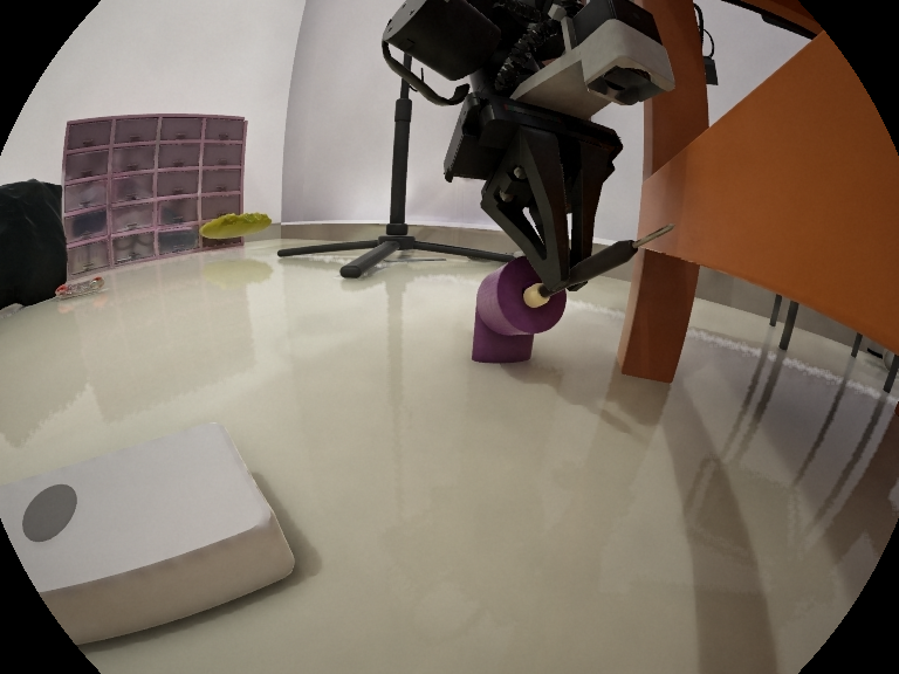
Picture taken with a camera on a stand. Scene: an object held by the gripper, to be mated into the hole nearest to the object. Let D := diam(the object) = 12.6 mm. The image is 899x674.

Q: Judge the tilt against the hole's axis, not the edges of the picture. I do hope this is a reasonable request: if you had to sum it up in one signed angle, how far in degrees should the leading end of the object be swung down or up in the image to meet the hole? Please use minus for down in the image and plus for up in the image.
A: +5°
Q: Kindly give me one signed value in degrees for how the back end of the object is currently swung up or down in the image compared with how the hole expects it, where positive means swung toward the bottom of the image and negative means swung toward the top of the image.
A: -5°
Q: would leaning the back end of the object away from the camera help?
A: no
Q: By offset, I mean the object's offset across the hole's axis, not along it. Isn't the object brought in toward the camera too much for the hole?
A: Yes
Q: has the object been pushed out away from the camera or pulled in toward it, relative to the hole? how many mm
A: pulled in toward the camera, 2.3 mm
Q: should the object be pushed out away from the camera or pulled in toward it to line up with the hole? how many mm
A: pushed out away from the camera, 2.3 mm
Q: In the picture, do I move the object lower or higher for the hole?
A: Move it higher in the picture.
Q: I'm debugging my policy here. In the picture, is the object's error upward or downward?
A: Downward
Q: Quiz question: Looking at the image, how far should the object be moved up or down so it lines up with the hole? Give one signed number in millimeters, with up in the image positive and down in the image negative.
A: +2.2 mm
